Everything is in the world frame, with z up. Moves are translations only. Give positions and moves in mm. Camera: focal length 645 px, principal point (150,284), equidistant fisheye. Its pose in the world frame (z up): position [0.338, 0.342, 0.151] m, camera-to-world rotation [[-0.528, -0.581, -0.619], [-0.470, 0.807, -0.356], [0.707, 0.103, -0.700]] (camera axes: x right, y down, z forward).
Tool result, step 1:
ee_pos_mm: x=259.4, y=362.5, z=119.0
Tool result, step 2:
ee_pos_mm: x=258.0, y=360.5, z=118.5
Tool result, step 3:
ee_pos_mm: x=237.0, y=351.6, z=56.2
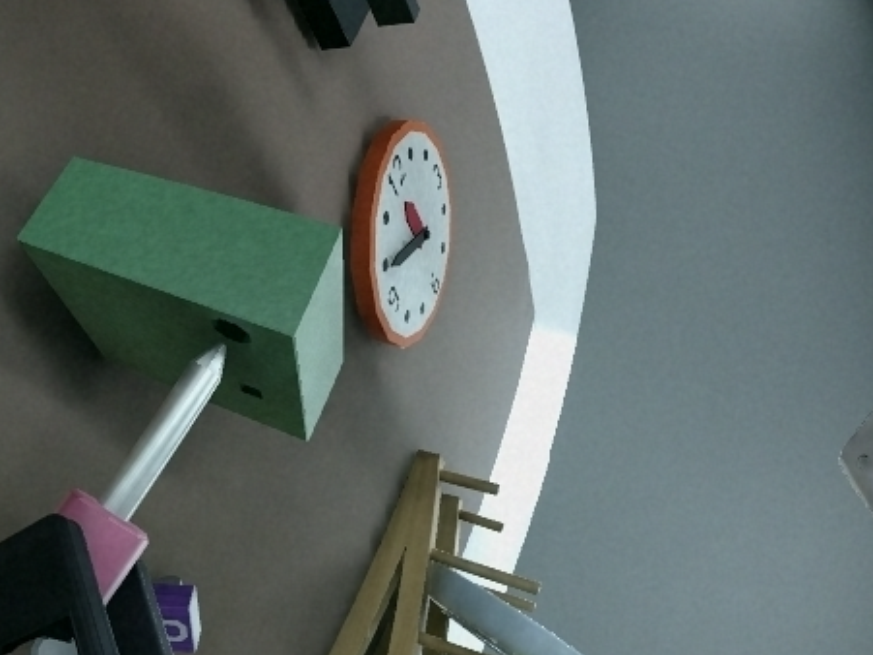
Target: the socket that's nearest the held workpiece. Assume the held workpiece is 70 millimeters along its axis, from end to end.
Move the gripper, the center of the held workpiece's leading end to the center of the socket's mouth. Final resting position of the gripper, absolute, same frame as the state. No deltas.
x=241.6, y=350.4, z=60.5

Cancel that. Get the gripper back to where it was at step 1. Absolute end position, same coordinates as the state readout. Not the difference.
x=259.4, y=362.5, z=119.0
